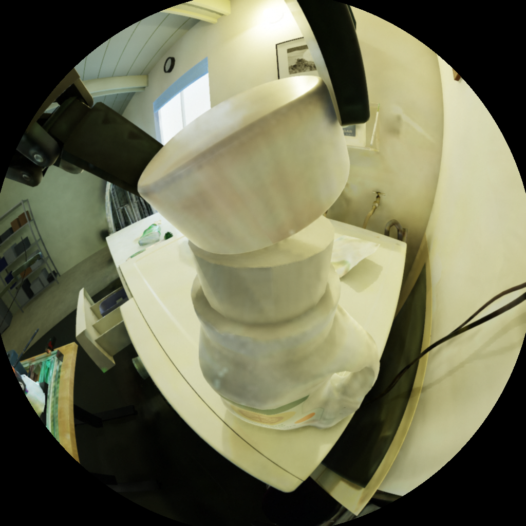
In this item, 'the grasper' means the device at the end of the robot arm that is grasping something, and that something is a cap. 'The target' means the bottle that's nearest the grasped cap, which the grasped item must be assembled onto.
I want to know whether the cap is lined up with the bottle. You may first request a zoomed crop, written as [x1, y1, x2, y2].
[150, 100, 390, 340]
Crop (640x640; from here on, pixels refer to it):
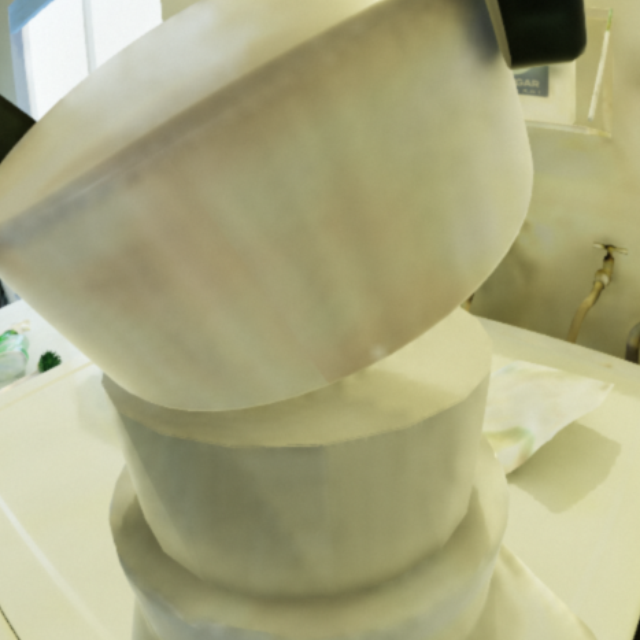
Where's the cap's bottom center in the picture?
(289, 209)
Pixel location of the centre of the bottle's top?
(295, 331)
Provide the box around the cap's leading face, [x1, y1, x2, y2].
[103, 93, 534, 416]
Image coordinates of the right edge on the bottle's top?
(482, 322)
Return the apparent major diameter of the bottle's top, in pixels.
392 px
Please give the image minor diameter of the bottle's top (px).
168 px
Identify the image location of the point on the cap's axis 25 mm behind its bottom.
(187, 48)
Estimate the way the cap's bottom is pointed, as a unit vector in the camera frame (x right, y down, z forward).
[0.41, 0.45, 0.79]
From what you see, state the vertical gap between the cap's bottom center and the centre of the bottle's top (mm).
17.4 mm
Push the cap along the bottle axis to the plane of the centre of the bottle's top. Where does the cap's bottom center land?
(298, 330)
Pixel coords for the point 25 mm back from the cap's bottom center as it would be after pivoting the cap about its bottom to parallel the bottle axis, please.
(274, 23)
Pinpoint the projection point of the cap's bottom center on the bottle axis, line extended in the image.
(286, 209)
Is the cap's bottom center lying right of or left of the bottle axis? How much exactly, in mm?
right, 0.4 mm
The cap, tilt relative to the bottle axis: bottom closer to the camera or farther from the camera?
farther
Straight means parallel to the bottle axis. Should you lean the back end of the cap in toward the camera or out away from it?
away
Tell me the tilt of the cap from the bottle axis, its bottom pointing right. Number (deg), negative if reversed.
22
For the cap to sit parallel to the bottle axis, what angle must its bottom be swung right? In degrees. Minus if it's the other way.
-22
